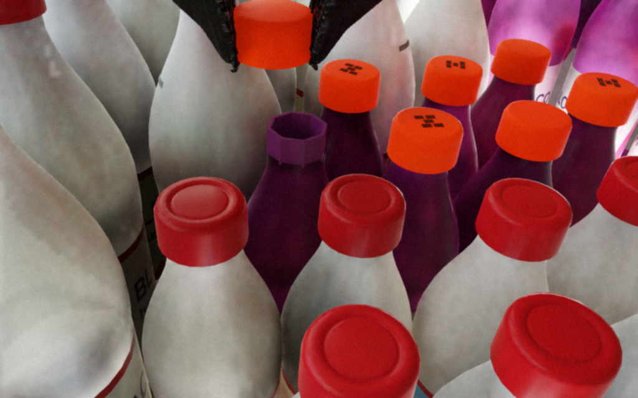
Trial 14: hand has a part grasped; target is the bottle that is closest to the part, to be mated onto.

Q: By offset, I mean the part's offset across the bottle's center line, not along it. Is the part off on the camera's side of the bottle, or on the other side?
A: the other side

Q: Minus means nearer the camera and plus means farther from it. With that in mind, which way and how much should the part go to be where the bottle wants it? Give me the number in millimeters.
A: -1.4 mm

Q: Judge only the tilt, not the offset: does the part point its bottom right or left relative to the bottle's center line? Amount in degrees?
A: Right, 1 degree

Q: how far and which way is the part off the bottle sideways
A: 10.0 mm left

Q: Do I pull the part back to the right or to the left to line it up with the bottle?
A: right

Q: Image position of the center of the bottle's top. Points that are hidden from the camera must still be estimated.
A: (297, 125)

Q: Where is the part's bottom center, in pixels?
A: (273, 52)

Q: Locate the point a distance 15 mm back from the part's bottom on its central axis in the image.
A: (273, 12)

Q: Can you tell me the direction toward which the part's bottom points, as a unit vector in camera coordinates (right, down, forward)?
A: [-0.05, 0.79, 0.61]

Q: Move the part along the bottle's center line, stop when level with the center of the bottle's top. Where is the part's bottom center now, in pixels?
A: (272, 123)

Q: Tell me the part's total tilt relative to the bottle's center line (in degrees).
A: 1 degree
